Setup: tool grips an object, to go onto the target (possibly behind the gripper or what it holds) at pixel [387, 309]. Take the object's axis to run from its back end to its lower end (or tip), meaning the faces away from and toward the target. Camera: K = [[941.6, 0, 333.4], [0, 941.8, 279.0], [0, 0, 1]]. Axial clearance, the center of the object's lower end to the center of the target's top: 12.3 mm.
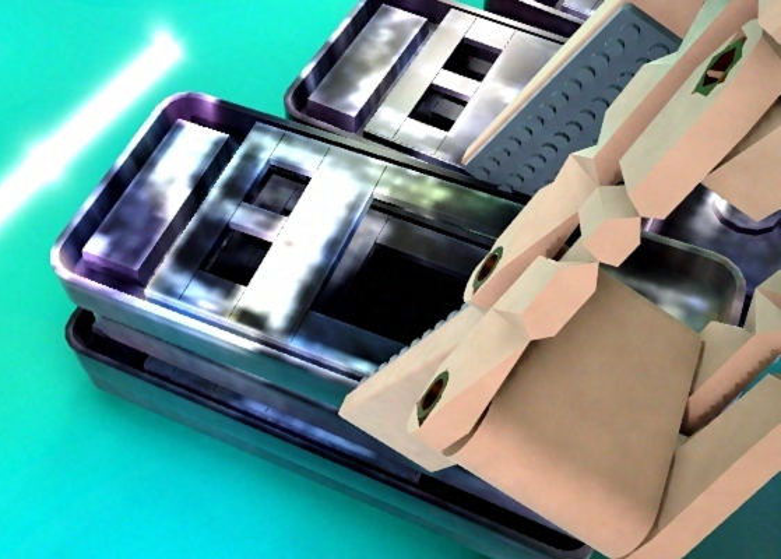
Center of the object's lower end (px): (388, 298)
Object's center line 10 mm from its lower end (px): (389, 271)
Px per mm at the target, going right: 4.5
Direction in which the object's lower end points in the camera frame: [0.03, 0.57, 0.82]
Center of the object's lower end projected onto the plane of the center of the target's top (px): (387, 329)
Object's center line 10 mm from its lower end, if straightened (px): (389, 271)

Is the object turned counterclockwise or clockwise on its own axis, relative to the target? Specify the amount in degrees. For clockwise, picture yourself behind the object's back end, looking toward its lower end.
2° counterclockwise

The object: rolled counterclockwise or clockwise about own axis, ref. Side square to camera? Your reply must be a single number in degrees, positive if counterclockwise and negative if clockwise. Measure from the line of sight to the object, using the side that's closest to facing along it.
-20

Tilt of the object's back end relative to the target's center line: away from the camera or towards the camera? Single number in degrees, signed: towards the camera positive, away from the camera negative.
0

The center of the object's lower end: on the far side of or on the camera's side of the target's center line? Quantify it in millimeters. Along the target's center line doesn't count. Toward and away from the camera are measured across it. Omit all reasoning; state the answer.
5.2 mm to the camera's side

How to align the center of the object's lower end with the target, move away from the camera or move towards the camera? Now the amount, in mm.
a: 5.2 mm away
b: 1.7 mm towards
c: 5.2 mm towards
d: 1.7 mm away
a
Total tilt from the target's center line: 0°
